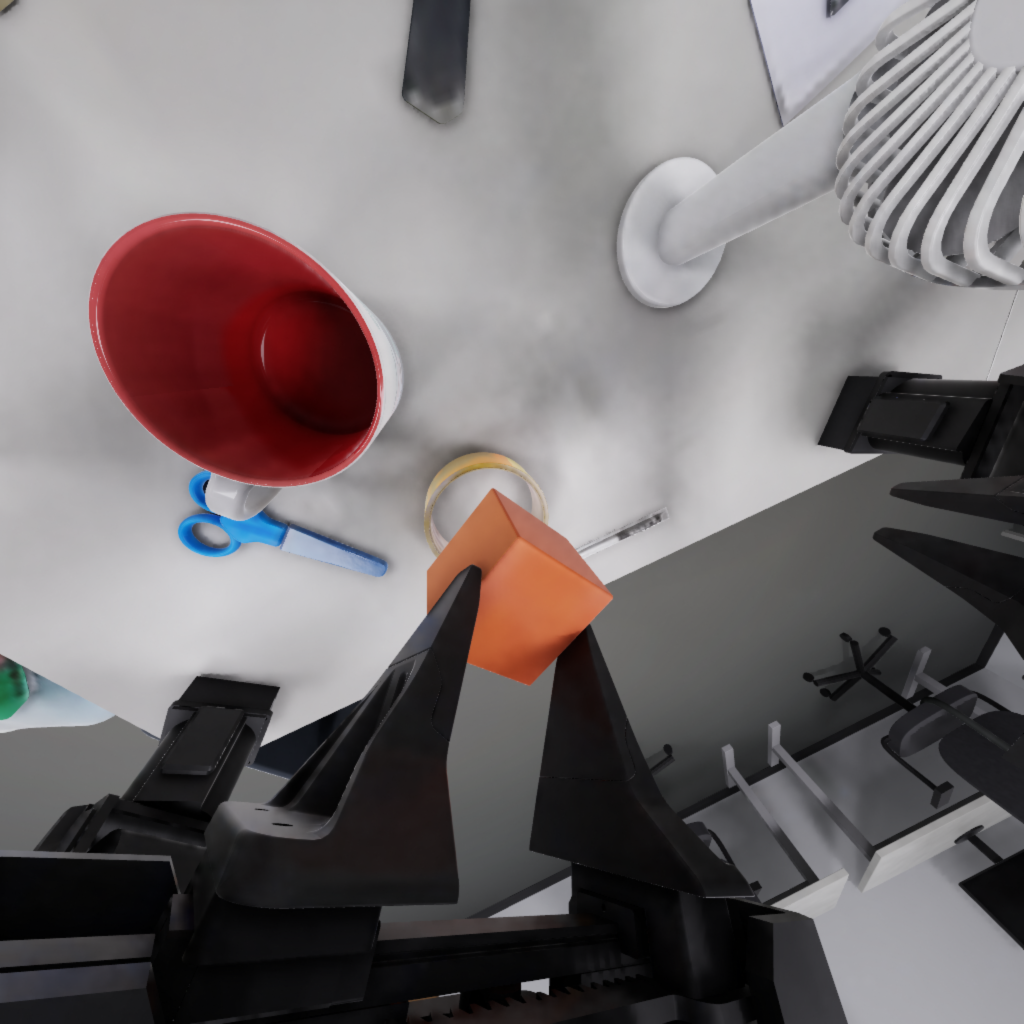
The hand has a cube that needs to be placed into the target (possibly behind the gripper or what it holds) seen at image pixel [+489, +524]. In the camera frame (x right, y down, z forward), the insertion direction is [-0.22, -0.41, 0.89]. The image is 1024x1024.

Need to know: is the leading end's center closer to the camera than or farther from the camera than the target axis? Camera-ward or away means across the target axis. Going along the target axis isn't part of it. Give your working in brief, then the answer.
Leading end at (499, 554), target at (489, 524)
Gap along the axis ≈ 63.7 mm
Pushed straight in, it lands at (482, 504)
Its miss has a component of 21.0 px closer to the camera
Scale that way ≈ 1.31 px/mm
Offset = 21.0 / 1.31 = 16.0 mm
Final answer: Closer
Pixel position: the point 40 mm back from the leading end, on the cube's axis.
(519, 608)
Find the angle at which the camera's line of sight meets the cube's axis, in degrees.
34°
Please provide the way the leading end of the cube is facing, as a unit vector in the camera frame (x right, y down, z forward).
[-0.24, -0.40, 0.88]
